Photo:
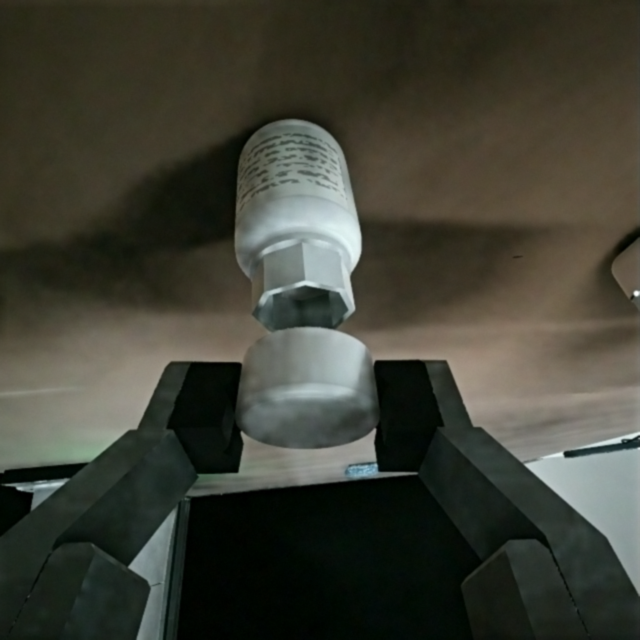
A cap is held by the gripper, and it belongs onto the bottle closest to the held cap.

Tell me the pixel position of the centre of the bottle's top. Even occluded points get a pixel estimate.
[304, 312]
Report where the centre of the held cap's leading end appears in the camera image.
[308, 366]
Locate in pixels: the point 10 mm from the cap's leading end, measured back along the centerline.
[308, 406]
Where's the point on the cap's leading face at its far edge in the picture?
[309, 395]
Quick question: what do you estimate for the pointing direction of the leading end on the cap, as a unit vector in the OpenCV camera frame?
[-0.02, -0.77, 0.64]
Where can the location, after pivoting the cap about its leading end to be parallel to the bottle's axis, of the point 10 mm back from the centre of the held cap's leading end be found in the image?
[311, 409]
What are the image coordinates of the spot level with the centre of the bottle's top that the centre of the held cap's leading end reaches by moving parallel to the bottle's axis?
[304, 322]
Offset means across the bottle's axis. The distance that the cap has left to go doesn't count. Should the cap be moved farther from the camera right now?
No
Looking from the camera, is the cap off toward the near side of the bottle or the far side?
Far side
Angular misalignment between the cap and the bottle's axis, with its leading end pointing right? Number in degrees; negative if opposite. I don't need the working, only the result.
4
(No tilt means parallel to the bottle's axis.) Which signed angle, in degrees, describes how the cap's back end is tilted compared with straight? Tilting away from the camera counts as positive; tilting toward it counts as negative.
-10°
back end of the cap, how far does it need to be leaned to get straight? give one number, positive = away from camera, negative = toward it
+10°
